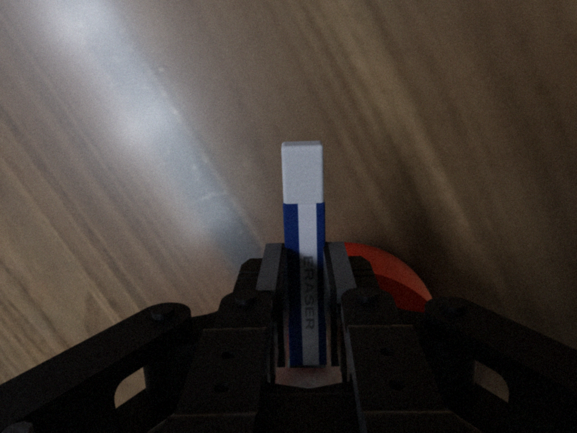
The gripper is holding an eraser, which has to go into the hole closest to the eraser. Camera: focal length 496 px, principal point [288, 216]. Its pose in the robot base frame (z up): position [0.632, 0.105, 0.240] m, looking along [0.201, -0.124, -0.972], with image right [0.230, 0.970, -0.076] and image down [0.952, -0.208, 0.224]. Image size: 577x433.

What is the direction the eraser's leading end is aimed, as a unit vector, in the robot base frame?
[0.97, -0.20, -0.15]
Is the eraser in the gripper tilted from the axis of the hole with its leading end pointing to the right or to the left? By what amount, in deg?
left, 0.4 degrees
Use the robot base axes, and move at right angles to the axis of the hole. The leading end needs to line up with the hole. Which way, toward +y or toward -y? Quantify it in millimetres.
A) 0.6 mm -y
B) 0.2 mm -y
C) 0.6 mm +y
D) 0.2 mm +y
A
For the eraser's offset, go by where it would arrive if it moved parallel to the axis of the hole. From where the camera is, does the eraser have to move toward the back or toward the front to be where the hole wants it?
back
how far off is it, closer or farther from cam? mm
closer, 4.1 mm
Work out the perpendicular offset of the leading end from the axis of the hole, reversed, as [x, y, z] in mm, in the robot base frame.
[-0.1, -0.6, -4.1]
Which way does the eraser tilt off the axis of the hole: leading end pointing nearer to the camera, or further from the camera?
further
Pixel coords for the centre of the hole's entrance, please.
[306, 361]
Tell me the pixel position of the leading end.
[308, 359]
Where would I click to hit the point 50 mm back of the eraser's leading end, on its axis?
[304, 223]
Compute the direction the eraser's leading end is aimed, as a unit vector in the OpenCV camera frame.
[0.04, 0.93, 0.37]
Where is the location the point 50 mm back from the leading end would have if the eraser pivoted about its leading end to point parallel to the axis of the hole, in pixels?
[302, 216]
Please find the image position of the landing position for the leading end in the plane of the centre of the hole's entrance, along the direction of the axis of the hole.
[308, 367]
